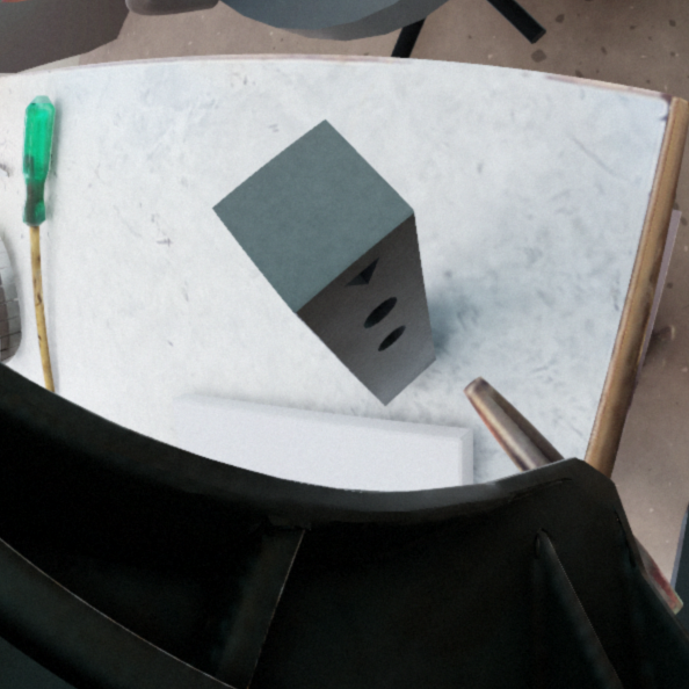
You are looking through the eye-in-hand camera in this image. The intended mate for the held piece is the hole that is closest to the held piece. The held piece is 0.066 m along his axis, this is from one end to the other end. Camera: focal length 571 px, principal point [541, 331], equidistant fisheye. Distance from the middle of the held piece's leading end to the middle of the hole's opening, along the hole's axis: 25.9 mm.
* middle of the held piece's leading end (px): [472, 384]
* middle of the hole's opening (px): [380, 312]
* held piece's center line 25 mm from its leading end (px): [549, 473]
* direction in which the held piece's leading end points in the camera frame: [-0.66, -0.73, 0.17]
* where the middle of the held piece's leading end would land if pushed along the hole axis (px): [392, 298]
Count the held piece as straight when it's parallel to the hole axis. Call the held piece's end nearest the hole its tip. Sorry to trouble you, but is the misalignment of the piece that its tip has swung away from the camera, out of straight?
Yes
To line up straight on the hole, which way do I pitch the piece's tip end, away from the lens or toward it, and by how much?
Toward the lens, 4.9°
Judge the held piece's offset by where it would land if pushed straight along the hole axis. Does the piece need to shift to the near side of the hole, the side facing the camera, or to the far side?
far
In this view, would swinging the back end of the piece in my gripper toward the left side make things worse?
Yes
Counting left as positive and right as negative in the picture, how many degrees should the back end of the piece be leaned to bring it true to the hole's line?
-3.5°
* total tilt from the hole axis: 6.0 degrees
